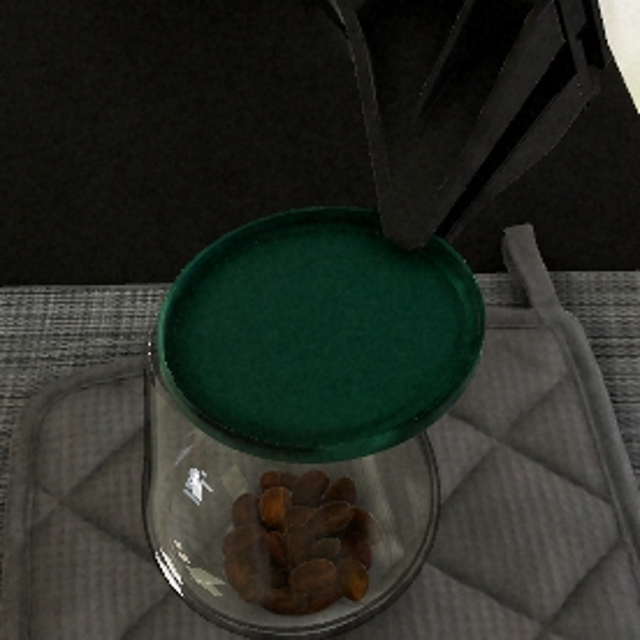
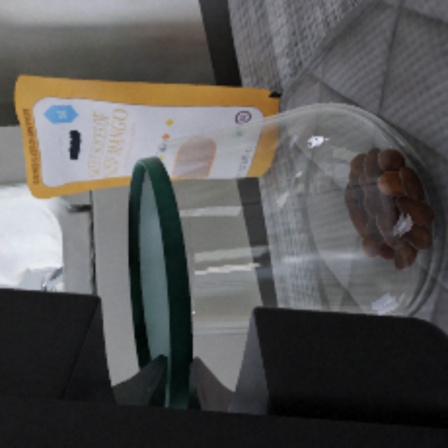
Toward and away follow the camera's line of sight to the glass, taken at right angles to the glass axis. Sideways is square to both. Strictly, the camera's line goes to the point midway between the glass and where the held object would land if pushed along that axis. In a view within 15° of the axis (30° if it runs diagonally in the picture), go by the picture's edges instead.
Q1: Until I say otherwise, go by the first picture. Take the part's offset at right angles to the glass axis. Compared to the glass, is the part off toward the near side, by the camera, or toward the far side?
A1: Toward the near side, 6 mm.
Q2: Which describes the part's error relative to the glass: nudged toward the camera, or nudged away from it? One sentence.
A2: It's nudged toward the camera.
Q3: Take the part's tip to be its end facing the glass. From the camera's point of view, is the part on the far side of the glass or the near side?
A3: The near side
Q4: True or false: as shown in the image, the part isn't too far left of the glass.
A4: True
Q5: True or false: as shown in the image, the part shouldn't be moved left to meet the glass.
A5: False
